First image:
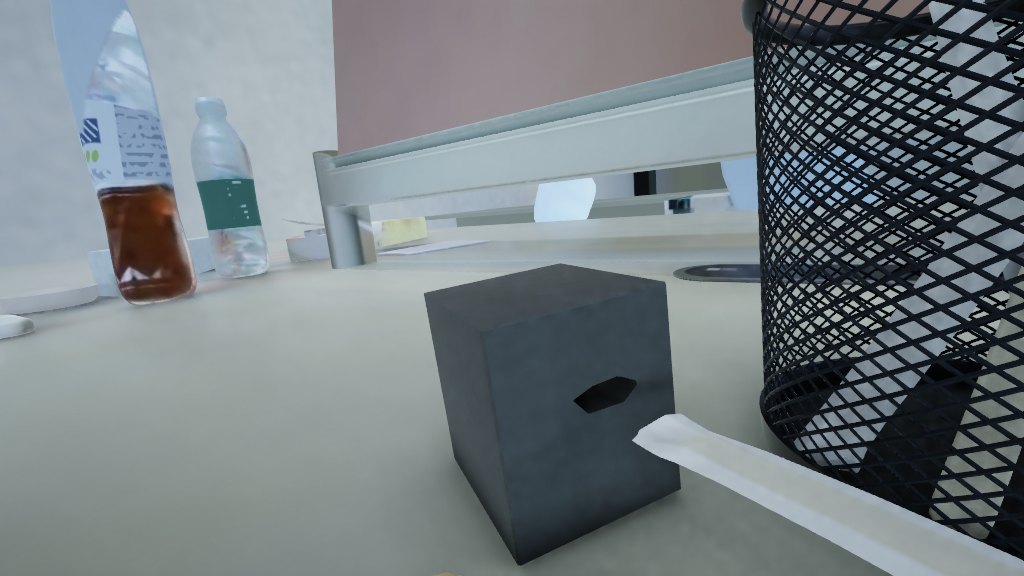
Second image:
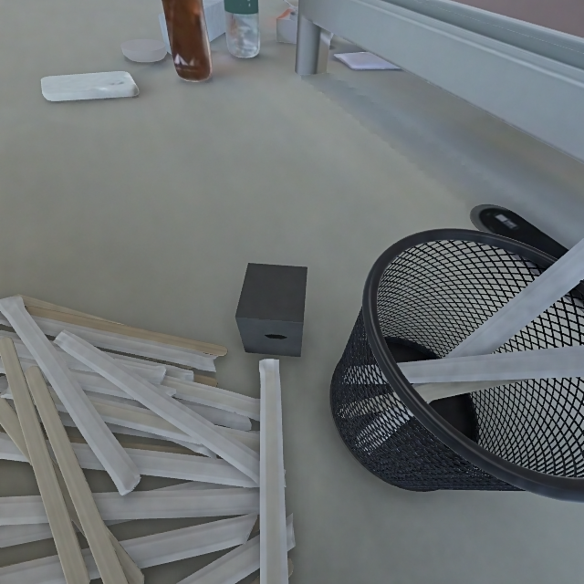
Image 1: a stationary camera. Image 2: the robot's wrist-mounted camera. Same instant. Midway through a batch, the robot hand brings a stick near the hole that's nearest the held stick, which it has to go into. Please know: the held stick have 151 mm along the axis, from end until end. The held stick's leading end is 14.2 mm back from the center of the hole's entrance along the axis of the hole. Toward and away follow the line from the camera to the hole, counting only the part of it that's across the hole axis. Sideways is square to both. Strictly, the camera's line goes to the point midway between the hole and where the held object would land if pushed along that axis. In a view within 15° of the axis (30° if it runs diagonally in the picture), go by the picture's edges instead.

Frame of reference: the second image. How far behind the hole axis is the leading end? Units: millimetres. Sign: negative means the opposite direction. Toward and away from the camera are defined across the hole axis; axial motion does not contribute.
-0.4
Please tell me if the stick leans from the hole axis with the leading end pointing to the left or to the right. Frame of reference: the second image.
Left
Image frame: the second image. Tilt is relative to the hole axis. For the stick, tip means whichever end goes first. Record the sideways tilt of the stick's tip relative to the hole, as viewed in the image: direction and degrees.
Left, 9°
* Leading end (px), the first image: (653, 427)
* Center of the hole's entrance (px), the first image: (606, 393)
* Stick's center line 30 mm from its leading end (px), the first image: (915, 551)
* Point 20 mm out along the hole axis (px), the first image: (692, 444)
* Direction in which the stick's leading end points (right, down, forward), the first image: [-0.53, -0.12, 0.84]
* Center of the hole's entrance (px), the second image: (275, 336)
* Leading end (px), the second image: (269, 359)
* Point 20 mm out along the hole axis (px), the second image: (271, 370)
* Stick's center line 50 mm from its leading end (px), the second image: (271, 468)
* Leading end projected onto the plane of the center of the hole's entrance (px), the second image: (272, 335)
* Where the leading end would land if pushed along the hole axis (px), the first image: (598, 393)
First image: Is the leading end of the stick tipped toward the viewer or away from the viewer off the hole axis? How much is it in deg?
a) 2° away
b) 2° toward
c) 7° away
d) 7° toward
d
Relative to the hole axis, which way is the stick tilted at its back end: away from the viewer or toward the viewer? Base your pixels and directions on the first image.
Away
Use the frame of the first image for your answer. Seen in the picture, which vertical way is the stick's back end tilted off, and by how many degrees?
Up, 5°
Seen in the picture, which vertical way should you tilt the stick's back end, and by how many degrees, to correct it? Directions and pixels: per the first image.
Down, 5°
